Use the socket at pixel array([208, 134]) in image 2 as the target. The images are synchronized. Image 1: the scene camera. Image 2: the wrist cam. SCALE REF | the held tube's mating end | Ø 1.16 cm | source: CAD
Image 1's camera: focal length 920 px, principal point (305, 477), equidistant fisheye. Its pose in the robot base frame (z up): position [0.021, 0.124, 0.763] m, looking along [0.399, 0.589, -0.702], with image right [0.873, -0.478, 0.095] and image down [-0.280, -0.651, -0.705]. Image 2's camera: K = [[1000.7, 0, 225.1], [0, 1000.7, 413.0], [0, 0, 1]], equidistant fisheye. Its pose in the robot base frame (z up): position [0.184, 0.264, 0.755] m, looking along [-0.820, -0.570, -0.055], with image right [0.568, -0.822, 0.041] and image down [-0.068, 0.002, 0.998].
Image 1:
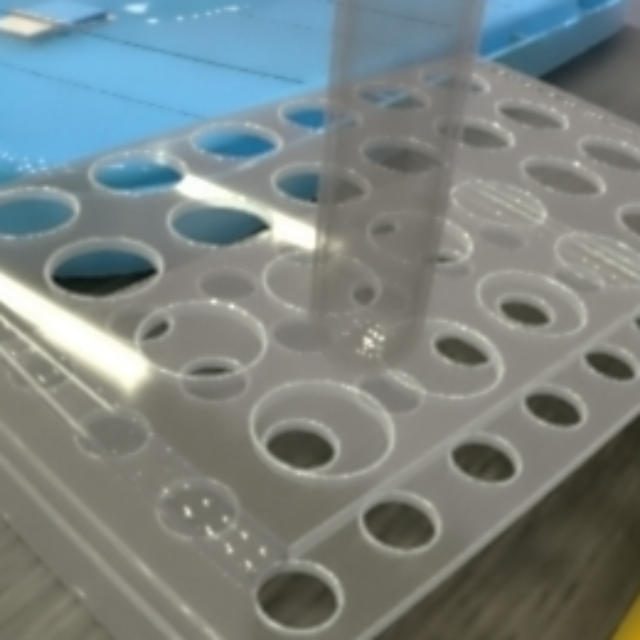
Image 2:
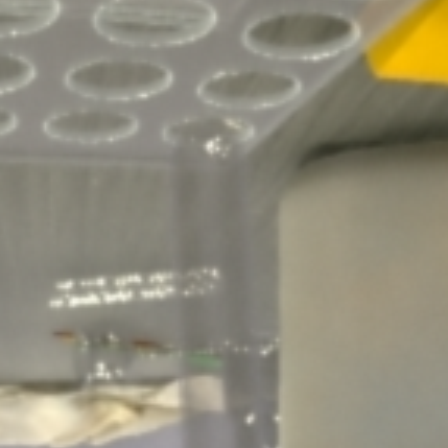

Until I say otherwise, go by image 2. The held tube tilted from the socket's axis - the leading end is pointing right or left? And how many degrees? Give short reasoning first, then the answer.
Leading end at (205, 127)
30 mm back along its center line: (216, 329)
If it were straight, that would be at (213, 328)
The difference has a component of 3.1 px right
At about 6.97 px/mm, that's 3.1 / 6.97 = 0.4 mm
Its tail end leans asin(0.4 / 30) = 1° that way, so its leading end points left
Final answer: left, 1 deg
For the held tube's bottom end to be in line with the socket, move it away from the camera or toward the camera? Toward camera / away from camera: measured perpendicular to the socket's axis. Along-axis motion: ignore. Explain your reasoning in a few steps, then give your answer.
Image 2: leading end at (205, 127), socket at (208, 134)
Image 1: leading end at (360, 358), socket at (323, 425)
Let g be the gap along the axis, d the offset away from image 2's camera, and s the offset to the right in image 2
s ≈ -0.4 mm
In image 2 it looks -0.9 mm out along the axis: 0.94 g + 0.33 d = -0.9
In image 1 it looks 7.5 mm out along the axis: 0.75 g - 0.62 d - 0.23 s = 7.5
Solving: g = 2.3 mm, d = -9.2 mm
Final answer: away
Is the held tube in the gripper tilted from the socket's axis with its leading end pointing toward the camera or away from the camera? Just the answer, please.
toward
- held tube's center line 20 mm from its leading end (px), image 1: (383, 198)
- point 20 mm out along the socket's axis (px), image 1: (348, 250)
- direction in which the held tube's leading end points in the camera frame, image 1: [-0.06, 0.63, 0.77]
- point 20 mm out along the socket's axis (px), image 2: (213, 257)
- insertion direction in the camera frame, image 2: [-0.04, -1.00, 0.06]
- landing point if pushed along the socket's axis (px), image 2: (204, 113)
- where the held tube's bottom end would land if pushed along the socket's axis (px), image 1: (357, 374)
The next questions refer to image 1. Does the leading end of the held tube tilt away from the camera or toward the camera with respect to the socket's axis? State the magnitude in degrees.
away, 6 deg
